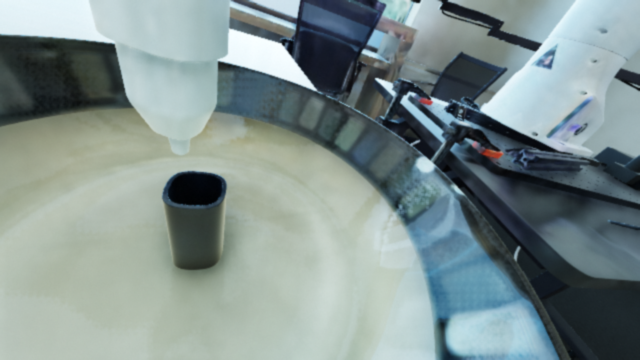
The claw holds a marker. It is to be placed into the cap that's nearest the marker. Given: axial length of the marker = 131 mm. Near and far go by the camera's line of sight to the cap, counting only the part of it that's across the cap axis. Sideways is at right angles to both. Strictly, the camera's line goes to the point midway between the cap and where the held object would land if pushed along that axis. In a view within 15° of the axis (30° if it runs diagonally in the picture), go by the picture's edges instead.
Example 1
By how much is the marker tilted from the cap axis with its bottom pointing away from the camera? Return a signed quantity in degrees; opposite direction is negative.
1

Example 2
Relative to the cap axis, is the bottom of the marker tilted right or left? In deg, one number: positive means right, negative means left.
1

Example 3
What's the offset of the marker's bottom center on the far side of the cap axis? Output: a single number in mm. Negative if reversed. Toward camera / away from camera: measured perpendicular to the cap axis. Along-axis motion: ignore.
-6.1

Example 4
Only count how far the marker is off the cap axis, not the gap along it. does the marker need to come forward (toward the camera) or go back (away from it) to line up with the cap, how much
back, 6.1 mm

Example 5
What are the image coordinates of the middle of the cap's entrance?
(196, 188)

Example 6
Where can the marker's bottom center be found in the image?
(181, 153)

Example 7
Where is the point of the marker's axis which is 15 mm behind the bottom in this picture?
(175, 95)

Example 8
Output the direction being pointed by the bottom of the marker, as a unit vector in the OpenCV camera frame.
[-0.29, 0.75, 0.60]

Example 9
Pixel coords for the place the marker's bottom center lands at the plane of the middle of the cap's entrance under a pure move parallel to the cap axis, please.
(184, 203)
